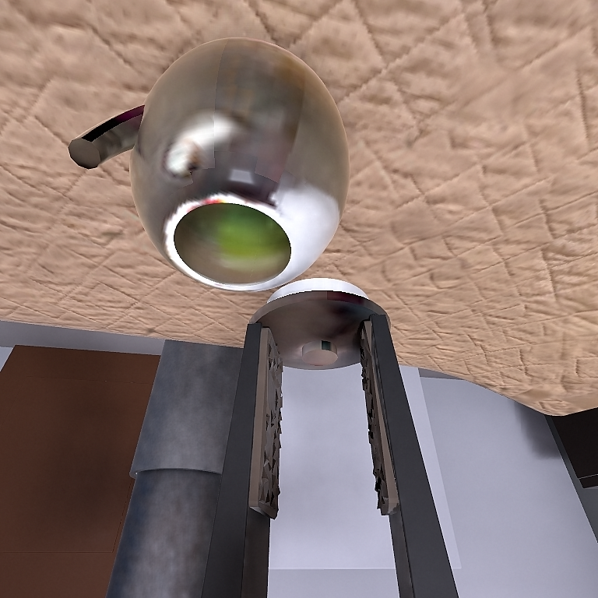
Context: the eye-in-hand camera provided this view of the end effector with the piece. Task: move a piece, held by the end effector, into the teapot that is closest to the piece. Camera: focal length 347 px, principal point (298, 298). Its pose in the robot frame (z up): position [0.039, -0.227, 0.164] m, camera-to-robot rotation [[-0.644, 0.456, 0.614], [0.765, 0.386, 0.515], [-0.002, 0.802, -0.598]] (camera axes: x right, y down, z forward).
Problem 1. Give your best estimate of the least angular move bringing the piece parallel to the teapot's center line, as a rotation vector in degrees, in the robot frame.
[0, 0, 0]
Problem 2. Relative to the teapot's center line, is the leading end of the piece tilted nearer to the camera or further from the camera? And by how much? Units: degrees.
0 deg
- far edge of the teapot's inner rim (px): (236, 286)
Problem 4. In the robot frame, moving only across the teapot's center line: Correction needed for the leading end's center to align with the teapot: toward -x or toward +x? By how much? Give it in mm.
+x, 10 mm
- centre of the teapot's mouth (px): (233, 249)
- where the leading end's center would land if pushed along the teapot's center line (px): (316, 272)
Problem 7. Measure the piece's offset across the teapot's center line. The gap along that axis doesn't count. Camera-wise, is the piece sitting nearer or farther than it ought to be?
farther
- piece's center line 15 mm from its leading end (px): (319, 350)
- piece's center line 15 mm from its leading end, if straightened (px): (319, 350)
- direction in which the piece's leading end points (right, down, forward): [0.00, -0.81, 0.59]
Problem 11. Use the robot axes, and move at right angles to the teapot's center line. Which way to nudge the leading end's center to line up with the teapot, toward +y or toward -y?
-y
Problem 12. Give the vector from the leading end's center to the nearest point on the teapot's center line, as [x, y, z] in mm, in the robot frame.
[9.7, -29.5, 0.0]
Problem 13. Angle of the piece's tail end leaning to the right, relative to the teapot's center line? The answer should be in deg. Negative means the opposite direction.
0
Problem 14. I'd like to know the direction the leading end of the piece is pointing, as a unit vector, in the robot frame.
[0.00, -0.01, -1.00]
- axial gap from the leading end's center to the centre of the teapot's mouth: 17 mm
